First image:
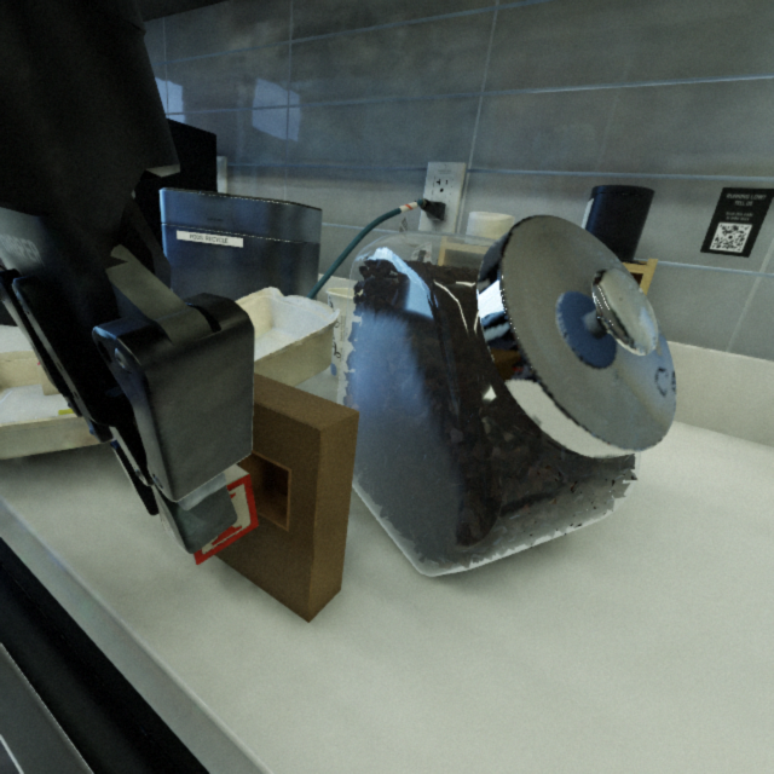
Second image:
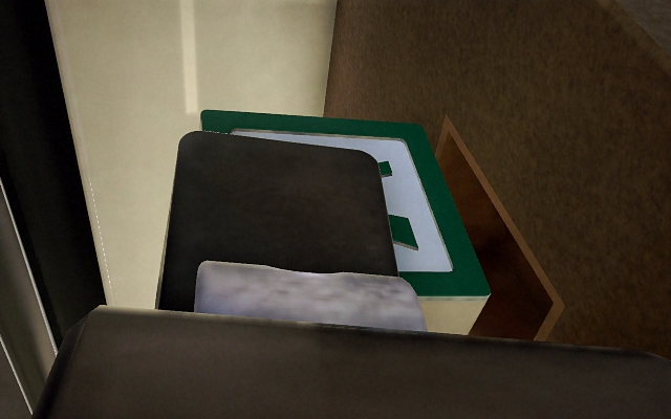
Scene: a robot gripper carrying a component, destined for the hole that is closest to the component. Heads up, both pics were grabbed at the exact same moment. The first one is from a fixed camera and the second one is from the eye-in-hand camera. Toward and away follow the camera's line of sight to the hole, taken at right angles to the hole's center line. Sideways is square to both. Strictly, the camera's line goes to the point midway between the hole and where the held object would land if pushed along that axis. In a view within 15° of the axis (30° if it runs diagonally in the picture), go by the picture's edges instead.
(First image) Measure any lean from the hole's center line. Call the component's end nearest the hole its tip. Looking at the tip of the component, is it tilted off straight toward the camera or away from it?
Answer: Toward

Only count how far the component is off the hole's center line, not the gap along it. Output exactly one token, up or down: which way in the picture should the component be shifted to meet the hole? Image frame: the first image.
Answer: down

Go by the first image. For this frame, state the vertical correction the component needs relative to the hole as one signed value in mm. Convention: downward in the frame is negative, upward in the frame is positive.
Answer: -6.4 mm

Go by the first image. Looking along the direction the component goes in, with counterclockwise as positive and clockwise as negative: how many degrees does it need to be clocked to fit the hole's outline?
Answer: -2°

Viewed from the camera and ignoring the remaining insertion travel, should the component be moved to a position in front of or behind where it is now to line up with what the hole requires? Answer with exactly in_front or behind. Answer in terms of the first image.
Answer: in_front

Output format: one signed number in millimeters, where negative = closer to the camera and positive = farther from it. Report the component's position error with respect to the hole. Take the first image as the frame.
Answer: 3.4
